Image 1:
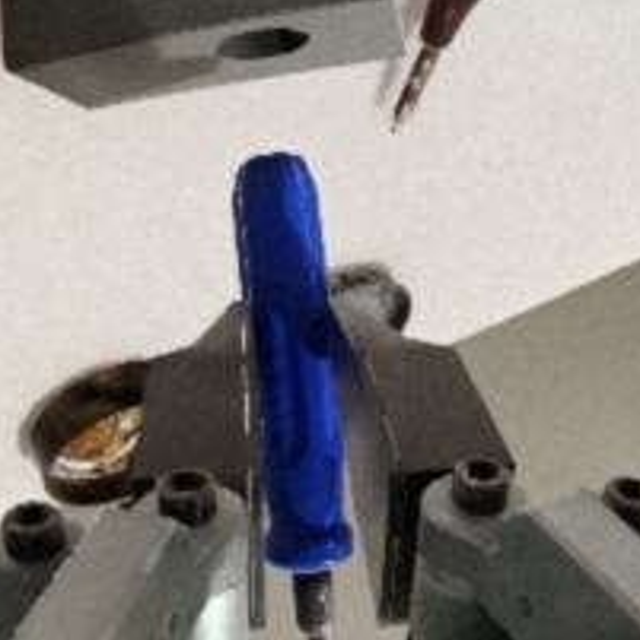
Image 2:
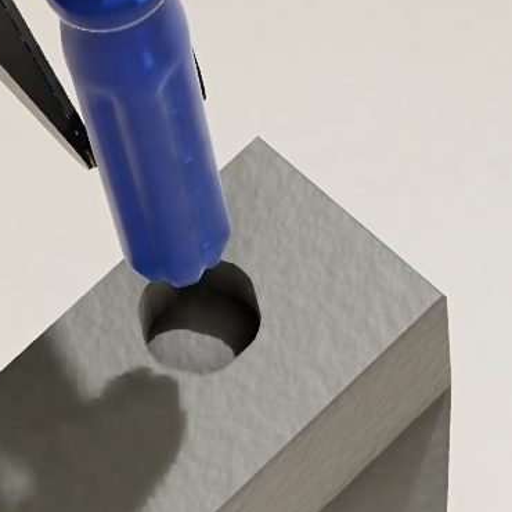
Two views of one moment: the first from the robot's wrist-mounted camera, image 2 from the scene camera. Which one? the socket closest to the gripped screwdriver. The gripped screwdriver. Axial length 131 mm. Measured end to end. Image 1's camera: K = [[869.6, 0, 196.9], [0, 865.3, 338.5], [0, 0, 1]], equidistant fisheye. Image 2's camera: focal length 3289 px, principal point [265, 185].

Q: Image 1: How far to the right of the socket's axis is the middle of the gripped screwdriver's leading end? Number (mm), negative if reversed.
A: -0.8
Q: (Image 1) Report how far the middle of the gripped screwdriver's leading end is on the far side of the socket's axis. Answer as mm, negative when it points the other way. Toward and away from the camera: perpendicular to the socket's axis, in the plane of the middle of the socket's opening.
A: 0.3
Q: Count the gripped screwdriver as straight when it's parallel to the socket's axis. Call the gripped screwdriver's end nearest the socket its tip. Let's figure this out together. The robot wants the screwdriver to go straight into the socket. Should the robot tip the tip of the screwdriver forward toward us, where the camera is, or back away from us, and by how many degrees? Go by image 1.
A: Forward toward us, 3 degrees.
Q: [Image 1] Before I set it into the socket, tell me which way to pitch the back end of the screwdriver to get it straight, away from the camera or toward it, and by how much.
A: Away from the camera by 3°
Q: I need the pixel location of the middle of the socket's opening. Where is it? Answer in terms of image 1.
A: [261, 44]
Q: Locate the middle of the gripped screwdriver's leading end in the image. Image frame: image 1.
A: [270, 157]
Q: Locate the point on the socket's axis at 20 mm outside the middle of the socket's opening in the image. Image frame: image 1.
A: [275, 159]
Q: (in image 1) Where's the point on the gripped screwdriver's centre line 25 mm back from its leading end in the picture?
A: [287, 307]
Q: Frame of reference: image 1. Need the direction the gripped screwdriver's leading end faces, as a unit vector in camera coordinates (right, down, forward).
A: [-0.10, -0.99, 0.05]
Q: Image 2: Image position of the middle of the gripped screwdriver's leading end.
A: [180, 250]
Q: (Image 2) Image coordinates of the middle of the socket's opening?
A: [198, 313]
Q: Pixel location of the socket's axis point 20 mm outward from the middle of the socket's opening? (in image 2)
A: [183, 244]
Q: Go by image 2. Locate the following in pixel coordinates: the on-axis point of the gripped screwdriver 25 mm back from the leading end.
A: [152, 145]
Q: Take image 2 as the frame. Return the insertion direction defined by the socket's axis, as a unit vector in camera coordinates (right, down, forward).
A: [0.07, 0.46, 0.89]
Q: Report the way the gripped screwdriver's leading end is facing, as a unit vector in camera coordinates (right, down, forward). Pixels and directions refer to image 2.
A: [0.10, 0.50, 0.86]
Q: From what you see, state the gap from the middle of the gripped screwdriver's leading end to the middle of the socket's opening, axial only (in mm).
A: 19.6
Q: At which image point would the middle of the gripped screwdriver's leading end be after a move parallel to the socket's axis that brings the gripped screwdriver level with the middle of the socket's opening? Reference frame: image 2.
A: [195, 318]
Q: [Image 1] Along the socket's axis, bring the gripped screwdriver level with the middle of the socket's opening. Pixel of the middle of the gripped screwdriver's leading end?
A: [257, 45]
